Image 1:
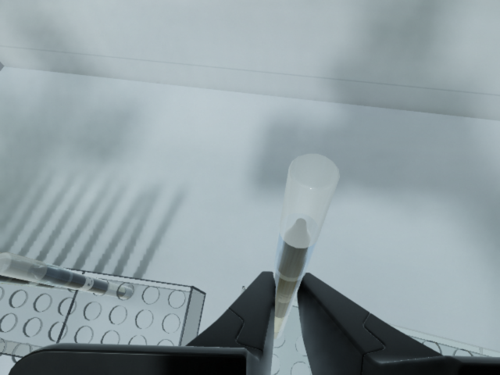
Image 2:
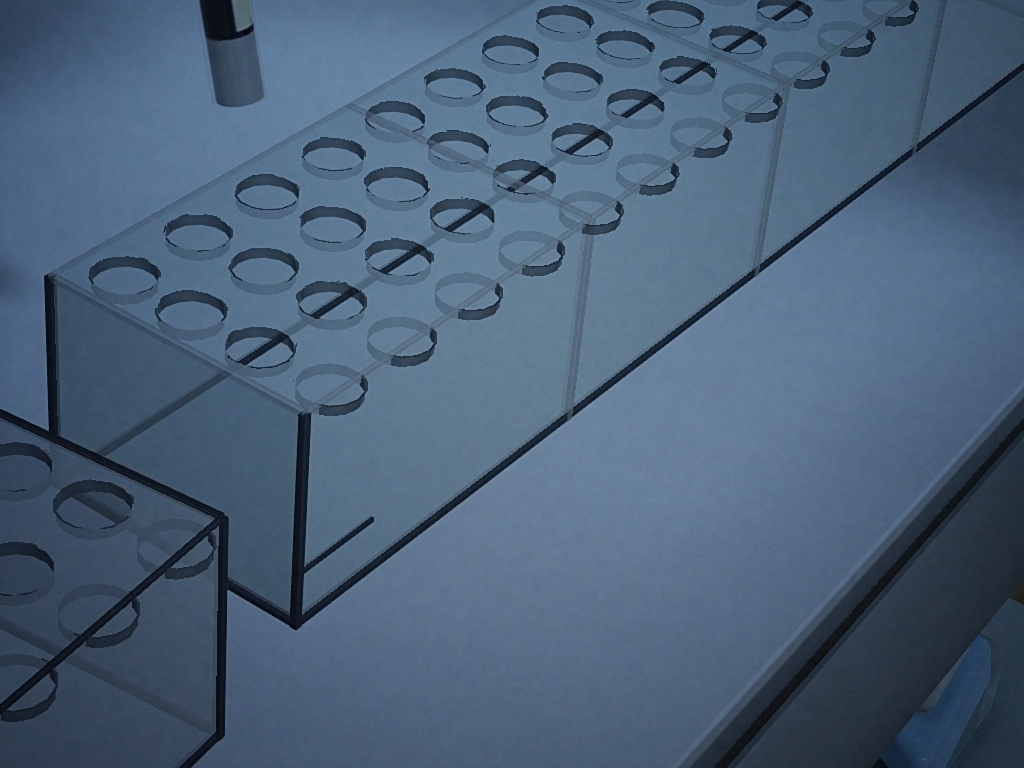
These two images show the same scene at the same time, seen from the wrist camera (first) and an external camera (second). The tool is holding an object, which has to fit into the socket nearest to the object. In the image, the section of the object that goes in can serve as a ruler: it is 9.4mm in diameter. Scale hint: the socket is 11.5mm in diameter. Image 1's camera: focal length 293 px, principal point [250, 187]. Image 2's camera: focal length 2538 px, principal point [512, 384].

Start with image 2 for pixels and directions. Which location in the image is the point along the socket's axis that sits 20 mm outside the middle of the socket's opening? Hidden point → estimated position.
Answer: [265, 170]
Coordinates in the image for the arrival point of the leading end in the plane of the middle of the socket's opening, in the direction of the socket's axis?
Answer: [238, 262]
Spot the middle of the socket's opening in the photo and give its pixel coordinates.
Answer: [263, 266]
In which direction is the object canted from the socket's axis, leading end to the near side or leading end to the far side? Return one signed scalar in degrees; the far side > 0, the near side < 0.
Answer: -9
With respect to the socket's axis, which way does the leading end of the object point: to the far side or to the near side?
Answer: Near side
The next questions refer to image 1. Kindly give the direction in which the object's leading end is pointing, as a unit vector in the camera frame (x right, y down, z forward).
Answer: [0.01, 0.61, 0.79]
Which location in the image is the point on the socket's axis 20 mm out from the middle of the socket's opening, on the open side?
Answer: [276, 338]
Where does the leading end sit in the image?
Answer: [274, 329]
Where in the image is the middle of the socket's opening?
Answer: [275, 337]
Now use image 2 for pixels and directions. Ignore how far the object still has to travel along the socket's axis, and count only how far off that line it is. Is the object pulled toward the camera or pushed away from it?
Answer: pushed
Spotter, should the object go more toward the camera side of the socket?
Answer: Yes
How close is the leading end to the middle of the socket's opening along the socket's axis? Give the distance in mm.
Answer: 33.6 mm
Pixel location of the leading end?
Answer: [240, 97]
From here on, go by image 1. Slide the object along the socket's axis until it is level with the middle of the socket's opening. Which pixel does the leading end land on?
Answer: [274, 329]
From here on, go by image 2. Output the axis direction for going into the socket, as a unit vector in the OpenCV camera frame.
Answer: [-0.07, 0.80, 0.60]
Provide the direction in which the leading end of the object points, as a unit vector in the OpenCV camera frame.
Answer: [0.10, 0.87, 0.48]
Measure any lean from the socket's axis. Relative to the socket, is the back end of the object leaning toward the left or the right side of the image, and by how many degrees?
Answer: Toward the left side, 9 degrees
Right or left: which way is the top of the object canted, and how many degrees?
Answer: Left, 9 degrees
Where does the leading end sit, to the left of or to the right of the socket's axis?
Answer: Left
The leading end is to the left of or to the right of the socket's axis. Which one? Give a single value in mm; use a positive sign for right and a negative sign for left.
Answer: -4.5
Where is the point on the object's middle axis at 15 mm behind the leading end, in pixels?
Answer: [226, 13]
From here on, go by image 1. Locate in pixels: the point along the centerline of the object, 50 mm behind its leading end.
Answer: [281, 301]
